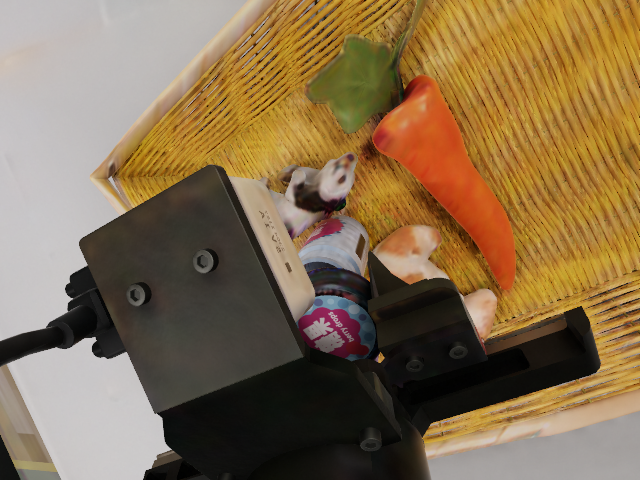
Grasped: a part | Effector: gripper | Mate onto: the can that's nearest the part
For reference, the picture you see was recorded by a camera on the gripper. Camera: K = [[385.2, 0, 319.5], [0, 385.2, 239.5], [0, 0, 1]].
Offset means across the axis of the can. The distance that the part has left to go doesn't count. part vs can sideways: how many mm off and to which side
10.0 mm, right
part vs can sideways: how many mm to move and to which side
10.0 mm, left
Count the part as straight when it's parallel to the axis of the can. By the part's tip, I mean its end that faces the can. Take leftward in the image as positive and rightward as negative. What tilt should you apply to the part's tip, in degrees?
-6°
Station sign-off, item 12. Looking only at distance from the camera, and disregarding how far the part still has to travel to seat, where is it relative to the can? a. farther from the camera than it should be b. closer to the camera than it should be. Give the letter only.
b
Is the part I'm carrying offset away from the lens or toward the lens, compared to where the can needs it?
It's offset toward the lens.
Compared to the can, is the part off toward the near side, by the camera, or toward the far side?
Toward the near side, 10.1 mm.
